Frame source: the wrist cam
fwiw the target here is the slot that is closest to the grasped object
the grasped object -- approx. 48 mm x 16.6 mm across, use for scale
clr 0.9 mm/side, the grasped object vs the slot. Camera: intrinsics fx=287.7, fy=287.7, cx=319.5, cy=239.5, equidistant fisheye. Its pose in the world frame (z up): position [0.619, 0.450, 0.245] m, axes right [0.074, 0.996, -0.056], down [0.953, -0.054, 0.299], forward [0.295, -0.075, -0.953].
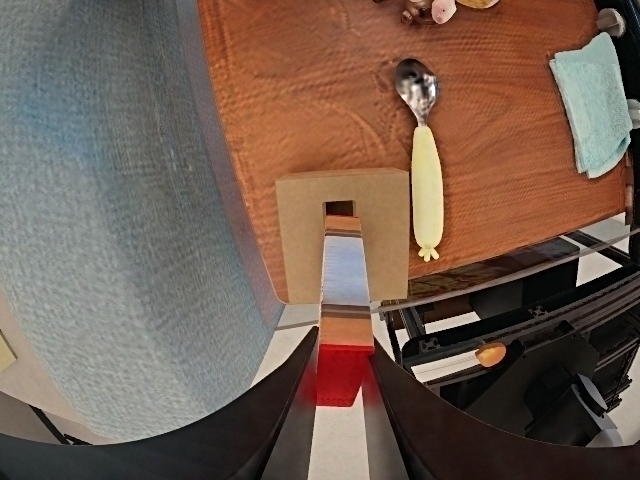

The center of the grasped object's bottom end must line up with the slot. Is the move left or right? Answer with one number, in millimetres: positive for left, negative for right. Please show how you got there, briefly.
Leading end at [338, 253], slot at [341, 244]
Gap along the axis ≈ 9.9 mm
Pushed straight in, it lands at [338, 247]
Its miss has a component of 2.9 px left
Scale that way ≈ 1.76 px/mm
Offset = 2.9 / 1.76 = 1.6 mm
Final answer: -1.6
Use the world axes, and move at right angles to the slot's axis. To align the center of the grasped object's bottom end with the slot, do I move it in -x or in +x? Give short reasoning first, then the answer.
Move right ≈ 1.7 mm, along [0.02, 1.00, 0.00]
Move away from the camera ≈ -1.6 mm, along [1.00, -0.02, 0.00]
x: 1.7 × 0.02 + -1.6 × 1.0 = -1.6 mm
Final answer: -x
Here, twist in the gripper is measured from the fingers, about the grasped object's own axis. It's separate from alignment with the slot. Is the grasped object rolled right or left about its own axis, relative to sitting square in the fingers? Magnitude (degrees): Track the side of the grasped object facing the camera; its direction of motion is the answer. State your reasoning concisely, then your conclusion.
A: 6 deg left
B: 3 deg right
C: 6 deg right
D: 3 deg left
Across its leading end, its midline runs from [323, 252] to [354, 254]
Square in the fingers, that would run from [323, 253] to [354, 252]
So it's rolled about 6° right
Final answer: C
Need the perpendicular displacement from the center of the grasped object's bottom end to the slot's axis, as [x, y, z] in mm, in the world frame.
[-1.6, 1.7, 0.0]
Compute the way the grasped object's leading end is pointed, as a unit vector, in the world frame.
[-0.32, 0.01, -0.95]
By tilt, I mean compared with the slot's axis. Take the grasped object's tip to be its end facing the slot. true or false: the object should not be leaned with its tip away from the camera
false
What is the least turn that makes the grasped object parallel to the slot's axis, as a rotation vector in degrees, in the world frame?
[-1, -19, 0]
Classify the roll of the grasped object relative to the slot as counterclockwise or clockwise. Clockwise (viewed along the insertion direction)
clockwise
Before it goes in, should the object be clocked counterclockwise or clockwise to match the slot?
counterclockwise
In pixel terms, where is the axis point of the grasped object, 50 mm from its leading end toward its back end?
[339, 329]
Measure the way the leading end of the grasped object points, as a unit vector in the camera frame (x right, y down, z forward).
[0.04, -0.59, 0.81]
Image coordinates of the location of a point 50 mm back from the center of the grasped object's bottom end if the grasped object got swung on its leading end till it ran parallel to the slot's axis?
[339, 298]
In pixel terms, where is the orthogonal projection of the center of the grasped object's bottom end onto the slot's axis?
[341, 250]
